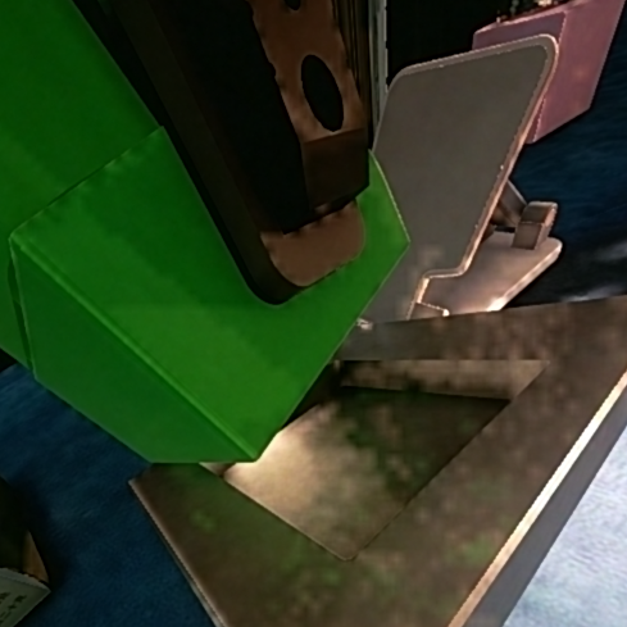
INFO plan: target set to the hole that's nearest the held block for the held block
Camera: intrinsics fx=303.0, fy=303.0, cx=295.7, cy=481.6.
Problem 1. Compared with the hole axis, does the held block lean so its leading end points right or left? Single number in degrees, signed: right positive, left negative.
17
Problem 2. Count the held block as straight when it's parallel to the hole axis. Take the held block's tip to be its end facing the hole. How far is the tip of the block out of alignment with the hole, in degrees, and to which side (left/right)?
17 degrees, right
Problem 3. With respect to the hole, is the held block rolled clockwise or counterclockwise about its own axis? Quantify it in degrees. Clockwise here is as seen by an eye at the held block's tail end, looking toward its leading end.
10° counterclockwise
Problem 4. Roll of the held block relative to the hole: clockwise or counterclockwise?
counterclockwise
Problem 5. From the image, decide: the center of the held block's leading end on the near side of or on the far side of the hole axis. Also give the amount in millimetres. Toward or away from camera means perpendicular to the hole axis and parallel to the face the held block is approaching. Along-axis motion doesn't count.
12.8 mm to the far side
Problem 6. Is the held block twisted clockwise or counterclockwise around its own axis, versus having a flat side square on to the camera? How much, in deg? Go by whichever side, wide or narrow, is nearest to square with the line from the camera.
33° counterclockwise
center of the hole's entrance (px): (339, 418)
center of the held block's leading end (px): (257, 375)
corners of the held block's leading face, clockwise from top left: (254, 339), (412, 244), (267, 467), (152, 464)
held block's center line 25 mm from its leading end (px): (184, 290)
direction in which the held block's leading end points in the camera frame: [0.61, 0.59, 0.53]
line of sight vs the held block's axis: 77°
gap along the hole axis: 15.1 mm
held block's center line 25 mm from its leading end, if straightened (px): (209, 271)
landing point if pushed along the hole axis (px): (279, 421)
